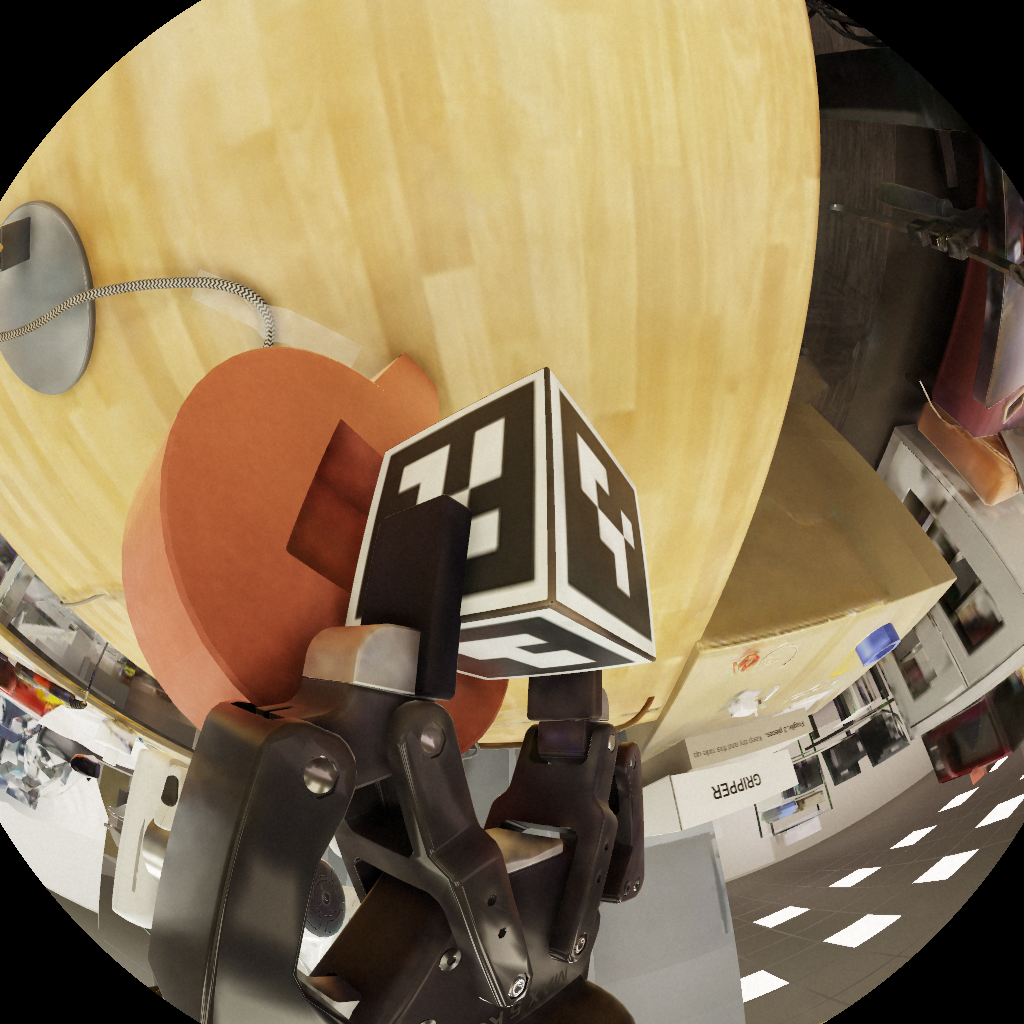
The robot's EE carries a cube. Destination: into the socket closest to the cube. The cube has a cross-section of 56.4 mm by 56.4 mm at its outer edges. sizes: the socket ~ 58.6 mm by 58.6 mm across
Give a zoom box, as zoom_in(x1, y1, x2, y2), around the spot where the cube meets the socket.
zoom_in(120, 360, 670, 910)
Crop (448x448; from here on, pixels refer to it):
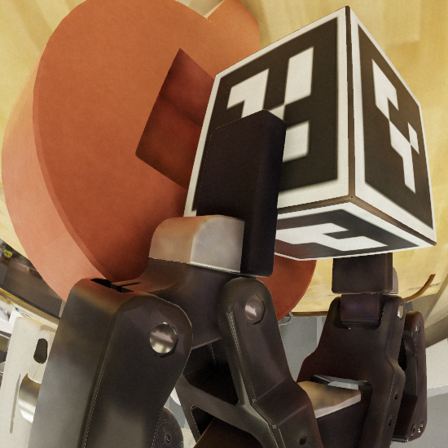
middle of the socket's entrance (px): [217, 138]
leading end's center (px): [256, 173]
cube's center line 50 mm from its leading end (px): [380, 139]
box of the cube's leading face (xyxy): [179, 73, 306, 261]
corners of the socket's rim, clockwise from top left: [179, 47], [267, 128], [265, 236], [134, 155]
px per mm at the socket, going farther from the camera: 1.5
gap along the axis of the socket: 8 mm
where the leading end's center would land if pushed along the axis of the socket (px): [241, 180]
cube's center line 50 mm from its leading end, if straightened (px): [376, 111]
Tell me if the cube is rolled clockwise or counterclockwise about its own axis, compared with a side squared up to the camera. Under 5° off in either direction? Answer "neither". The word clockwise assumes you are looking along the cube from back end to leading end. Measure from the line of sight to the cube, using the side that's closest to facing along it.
clockwise
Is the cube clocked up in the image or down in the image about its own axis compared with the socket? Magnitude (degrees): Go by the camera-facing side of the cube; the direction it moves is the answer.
down, 8°
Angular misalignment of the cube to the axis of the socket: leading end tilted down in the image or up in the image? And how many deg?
up, 8°
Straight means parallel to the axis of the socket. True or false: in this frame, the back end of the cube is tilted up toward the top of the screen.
False
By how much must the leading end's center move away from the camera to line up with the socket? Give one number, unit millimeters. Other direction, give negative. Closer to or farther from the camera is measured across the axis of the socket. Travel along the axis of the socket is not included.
0
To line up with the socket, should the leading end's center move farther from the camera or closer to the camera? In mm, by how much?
0 mm
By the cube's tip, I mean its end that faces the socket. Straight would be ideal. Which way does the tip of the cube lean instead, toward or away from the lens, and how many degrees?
Away from the lens, 11°
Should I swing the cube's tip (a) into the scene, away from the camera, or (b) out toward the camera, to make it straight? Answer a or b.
b
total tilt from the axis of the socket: 14°
